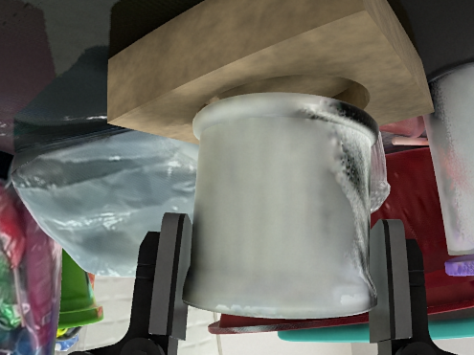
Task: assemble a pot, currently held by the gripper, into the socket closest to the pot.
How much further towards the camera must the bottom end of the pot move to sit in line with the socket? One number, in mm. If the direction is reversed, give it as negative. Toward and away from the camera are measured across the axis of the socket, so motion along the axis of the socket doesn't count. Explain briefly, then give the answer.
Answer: Leading end at (285, 125), socket at (283, 113)
Gap along the axis ≈ 7.4 mm
Pushed straight in, it lands at (283, 106)
Its miss has a component of 7.0 px nearer to the camera
Scale that way ≈ 0.94 px/mm
Offset = 7.0 / 0.94 = 7.4 mm
Answer: -7.4
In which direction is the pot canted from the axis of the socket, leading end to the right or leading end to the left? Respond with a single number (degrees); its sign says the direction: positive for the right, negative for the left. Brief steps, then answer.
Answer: Leading end at (285, 125)
50 mm back along its center line: (279, 269)
If it were straight, that would be at (305, 268)
The difference has a component of 25.9 px to the left
At about 2.99 px/mm, that's 25.9 / 2.99 = 8.7 mm
Its tail end leans asin(8.7 / 50) = 10° that way, so its leading end points to the right
Answer: 10
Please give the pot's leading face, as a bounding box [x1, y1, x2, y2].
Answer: [194, 90, 377, 148]
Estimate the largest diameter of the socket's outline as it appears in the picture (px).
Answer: 176 px
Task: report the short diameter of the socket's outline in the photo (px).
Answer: 61 px
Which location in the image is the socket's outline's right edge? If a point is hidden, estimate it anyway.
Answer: (369, 102)
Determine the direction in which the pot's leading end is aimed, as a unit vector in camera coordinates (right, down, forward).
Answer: [0.05, -0.99, 0.16]
